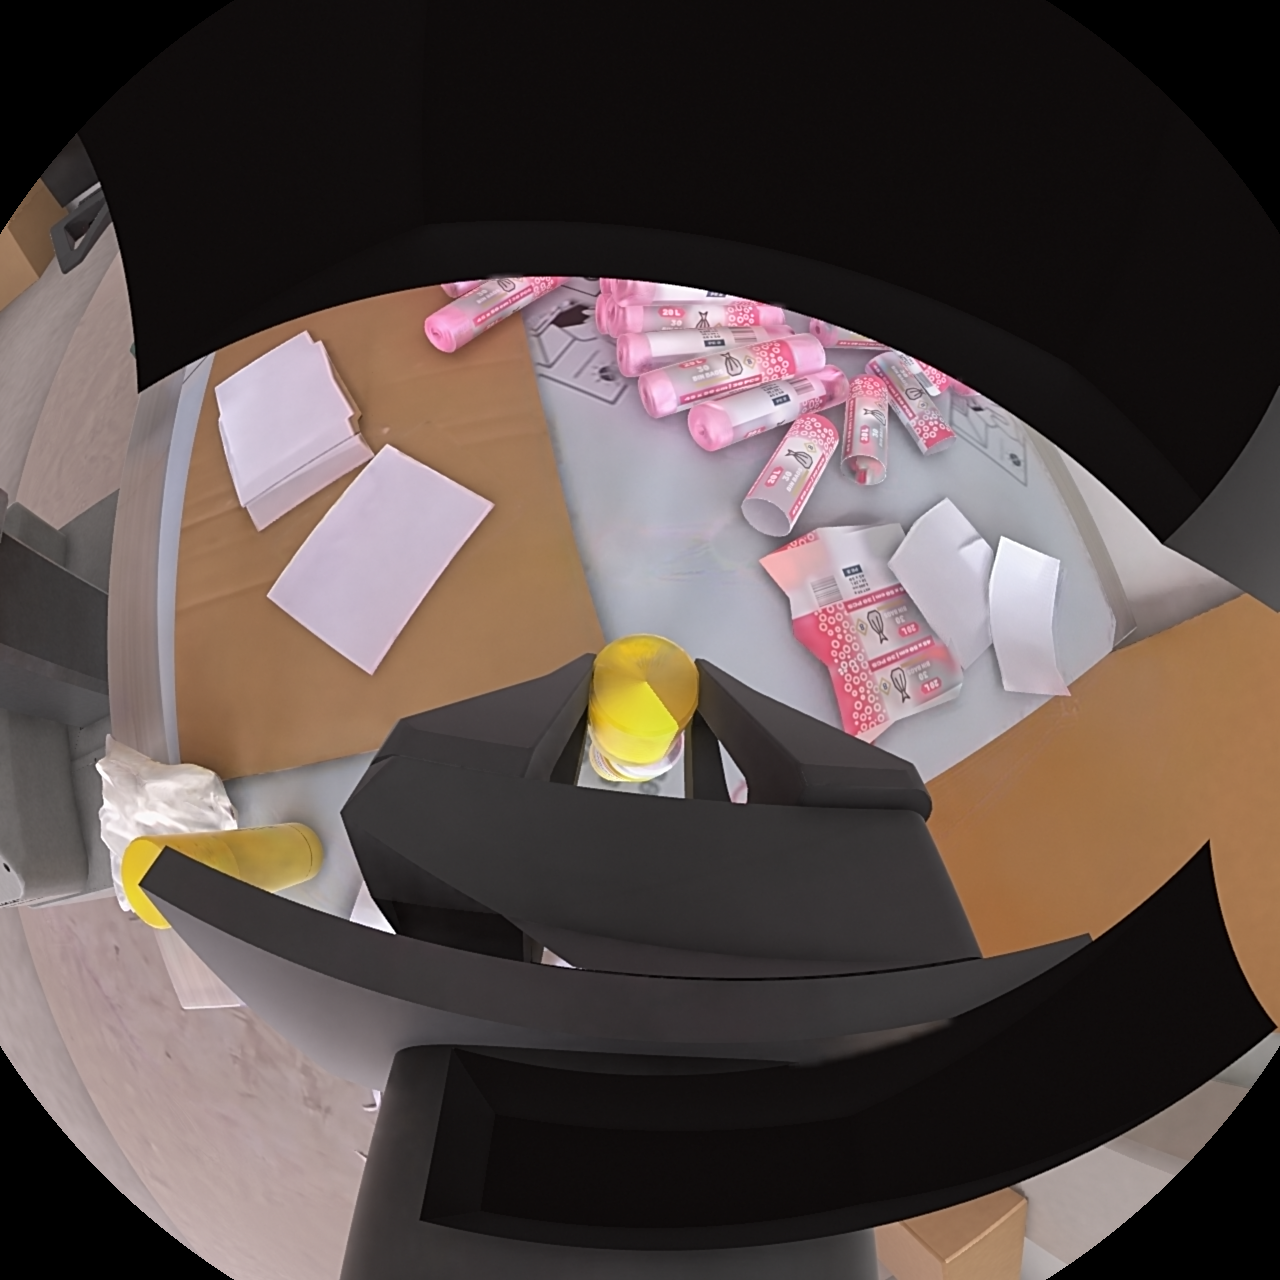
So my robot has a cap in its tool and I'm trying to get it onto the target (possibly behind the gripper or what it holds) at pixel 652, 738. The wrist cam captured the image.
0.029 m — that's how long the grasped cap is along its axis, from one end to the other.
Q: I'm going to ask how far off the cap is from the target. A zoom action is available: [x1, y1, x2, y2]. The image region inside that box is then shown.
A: [530, 640, 720, 830]
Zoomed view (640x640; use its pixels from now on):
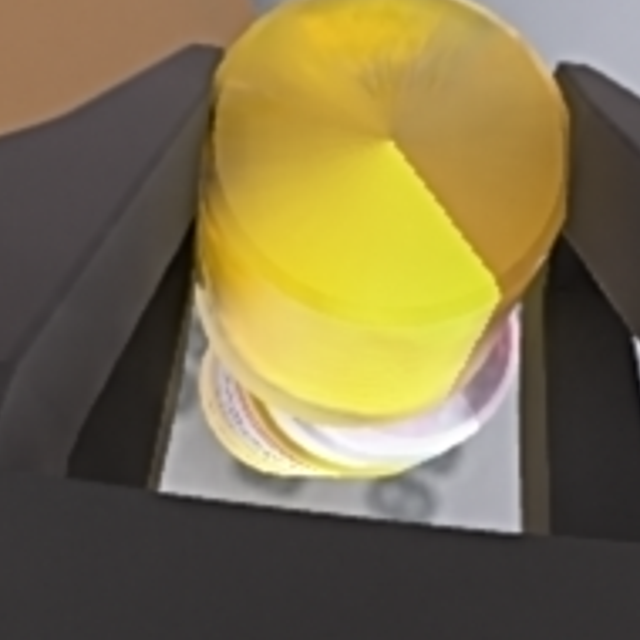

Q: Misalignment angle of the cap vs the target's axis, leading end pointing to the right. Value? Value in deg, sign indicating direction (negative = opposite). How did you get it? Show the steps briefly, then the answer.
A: Leading end at (351, 278)
20 mm back along its center line: (376, 189)
If it were straight, that would be at (392, 246)
The difference has a component of 14.2 px to the left
At about 13.78 px/mm, that's 14.2 / 13.78 = 1.0 mm
Its tail end leans asin(1.0 / 20) = 3° that way, so its leading end points to the right
Answer: 3

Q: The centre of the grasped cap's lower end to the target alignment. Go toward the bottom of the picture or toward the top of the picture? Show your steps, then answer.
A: Leading end at (351, 278), target at (413, 332)
Gap along the axis ≈ 5.3 mm
Pushed straight on, it lands at (342, 285)
Its miss has a component of 46.4 px toward the top of the picture
Scale that way ≈ 11.6 px/mm
Offset = 46.4 / 11.6 = 4.0 mm
Answer: down

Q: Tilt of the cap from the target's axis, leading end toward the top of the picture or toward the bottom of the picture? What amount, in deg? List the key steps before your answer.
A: Leading end at (351, 278)
20 mm back along its center line: (376, 189)
If it were straight, that would be at (392, 246)
The difference has a component of 58.6 px toward the top of the picture
At about 13.78 px/mm, that's 58.6 / 13.78 = 4.3 mm
Its tail end leans asin(4.3 / 20) = 12° that way, so its leading end points toward the bottom of the picture
Answer: down, 12°
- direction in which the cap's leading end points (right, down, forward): [-0.10, 0.47, 0.88]
